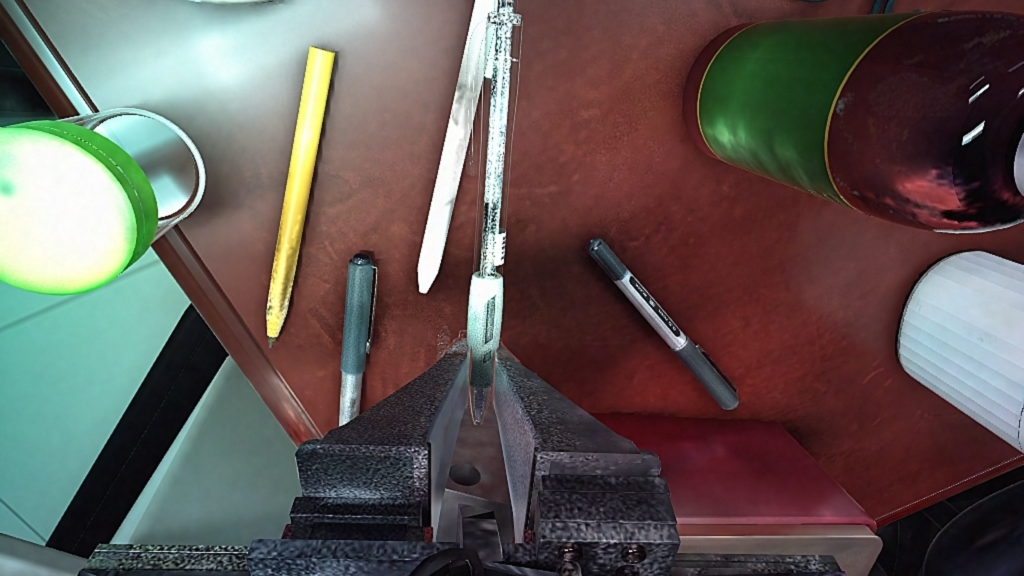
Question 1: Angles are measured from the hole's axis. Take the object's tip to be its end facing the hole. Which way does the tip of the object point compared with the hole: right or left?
Right
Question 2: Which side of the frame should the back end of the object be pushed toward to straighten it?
Right
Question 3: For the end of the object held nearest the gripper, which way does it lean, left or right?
left
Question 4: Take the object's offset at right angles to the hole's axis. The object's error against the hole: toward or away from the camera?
Away
